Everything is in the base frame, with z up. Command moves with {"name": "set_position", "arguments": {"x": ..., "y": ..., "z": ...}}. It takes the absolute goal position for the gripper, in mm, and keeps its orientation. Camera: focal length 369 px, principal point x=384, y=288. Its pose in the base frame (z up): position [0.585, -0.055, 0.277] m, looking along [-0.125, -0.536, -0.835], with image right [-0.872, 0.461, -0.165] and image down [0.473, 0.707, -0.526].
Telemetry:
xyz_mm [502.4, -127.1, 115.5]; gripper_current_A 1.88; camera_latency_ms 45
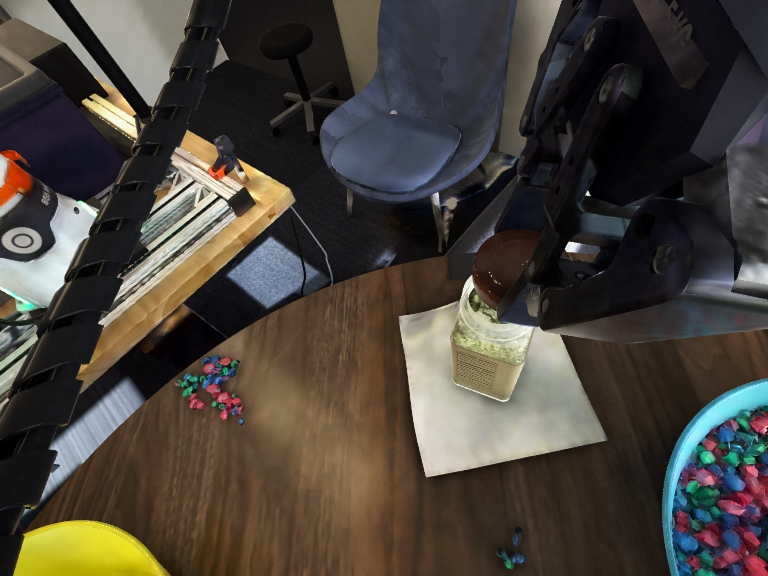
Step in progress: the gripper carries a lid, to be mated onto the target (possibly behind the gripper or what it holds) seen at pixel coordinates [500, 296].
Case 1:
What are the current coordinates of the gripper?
[502.4, -127.1, 115.5]

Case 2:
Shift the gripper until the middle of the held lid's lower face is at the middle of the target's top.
{"name": "set_position", "arguments": {"x": 513.7, "y": -125.8, "z": 110.1}}

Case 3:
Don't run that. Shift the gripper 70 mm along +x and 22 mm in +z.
{"name": "set_position", "arguments": {"x": 572.4, "y": -127.1, "z": 137.5}}
